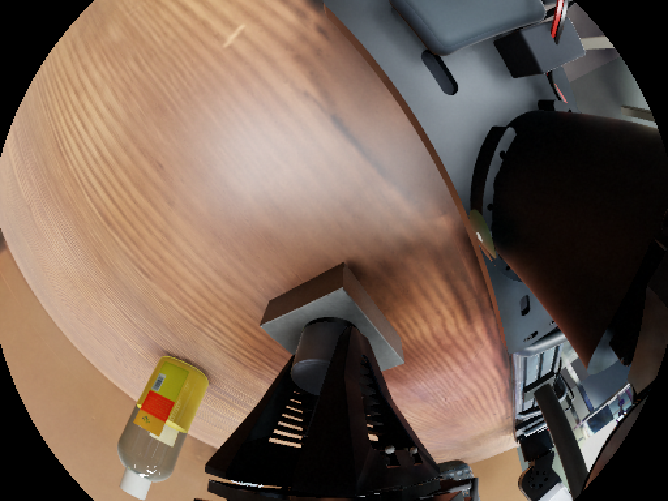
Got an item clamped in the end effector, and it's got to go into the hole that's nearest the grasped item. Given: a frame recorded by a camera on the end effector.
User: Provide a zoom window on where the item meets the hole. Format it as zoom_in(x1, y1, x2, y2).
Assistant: zoom_in(250, 280, 390, 420)
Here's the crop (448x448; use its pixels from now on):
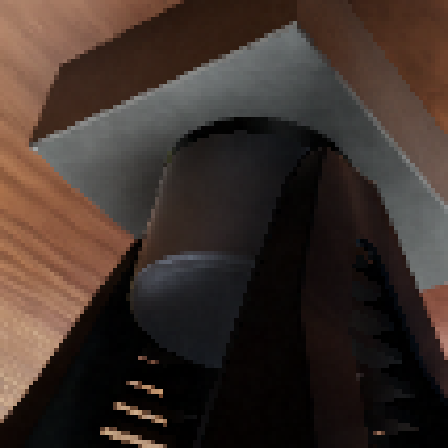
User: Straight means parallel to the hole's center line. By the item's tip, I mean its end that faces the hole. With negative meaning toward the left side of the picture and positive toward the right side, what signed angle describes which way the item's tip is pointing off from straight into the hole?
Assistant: +3.9°
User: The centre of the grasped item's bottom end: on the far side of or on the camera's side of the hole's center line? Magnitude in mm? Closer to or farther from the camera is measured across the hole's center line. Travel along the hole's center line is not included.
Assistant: Far side, 2.0 mm
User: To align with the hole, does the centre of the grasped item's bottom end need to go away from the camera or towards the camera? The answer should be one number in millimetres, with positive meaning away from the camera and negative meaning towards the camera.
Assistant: -2.0
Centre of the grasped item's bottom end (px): (254, 200)
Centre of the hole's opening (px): (258, 183)
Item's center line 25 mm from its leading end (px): (231, 318)
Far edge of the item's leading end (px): (248, 256)
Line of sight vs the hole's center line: 50.1°
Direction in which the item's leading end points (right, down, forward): [0.12, -0.42, 0.90]
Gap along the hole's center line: 2.3 mm
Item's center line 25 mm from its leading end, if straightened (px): (242, 325)
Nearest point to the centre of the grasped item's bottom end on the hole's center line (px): (258, 193)
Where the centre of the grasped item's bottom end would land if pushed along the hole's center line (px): (254, 190)
